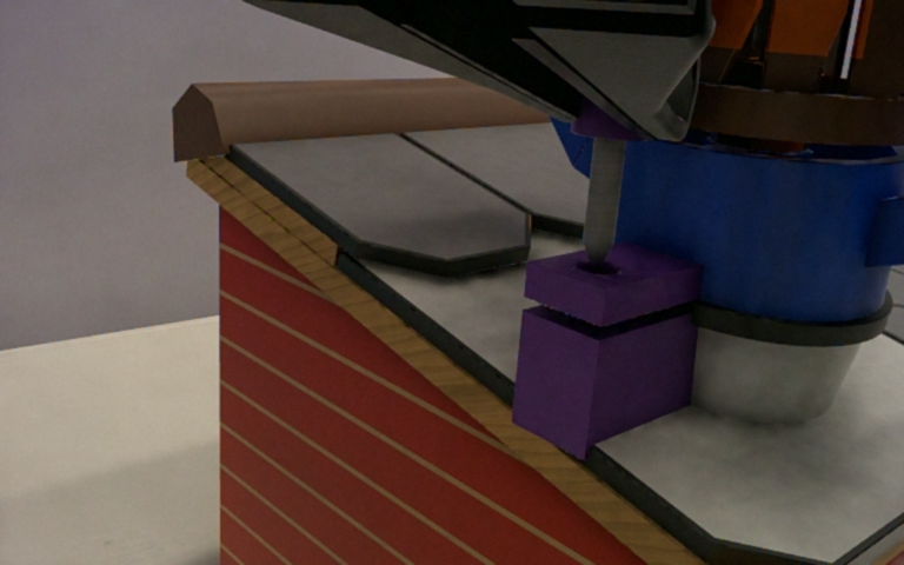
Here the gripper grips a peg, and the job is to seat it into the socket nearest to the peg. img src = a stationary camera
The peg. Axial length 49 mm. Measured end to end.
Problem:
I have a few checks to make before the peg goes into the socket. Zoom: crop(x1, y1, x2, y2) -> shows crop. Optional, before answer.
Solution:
crop(470, 150, 680, 360)
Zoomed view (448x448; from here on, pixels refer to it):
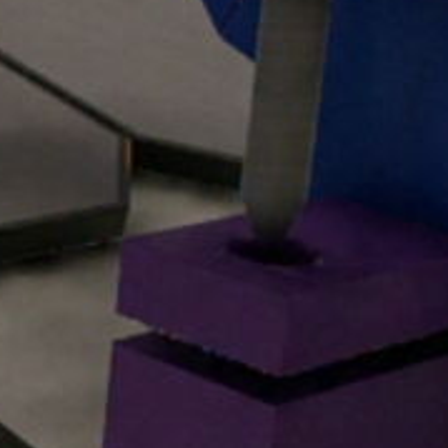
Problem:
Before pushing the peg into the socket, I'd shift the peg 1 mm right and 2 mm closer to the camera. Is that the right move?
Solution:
Not yet. That move goes the wrong way. Tilt the peg's back end 3.7° closer to the camera, pivoting on its leading end. Shift the peg 1 mm right and 2 mm farther from the camera. Then slide it straight in.
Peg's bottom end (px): (268, 238)
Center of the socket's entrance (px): (273, 249)
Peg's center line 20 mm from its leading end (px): (294, 17)
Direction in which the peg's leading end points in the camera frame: [-0.08, 0.97, 0.24]
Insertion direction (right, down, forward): [-0.07, 0.95, 0.30]
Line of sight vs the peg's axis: 78.1°
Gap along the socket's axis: 2 mm
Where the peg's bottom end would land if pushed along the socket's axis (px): (266, 256)
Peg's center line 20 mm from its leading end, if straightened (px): (294, 19)
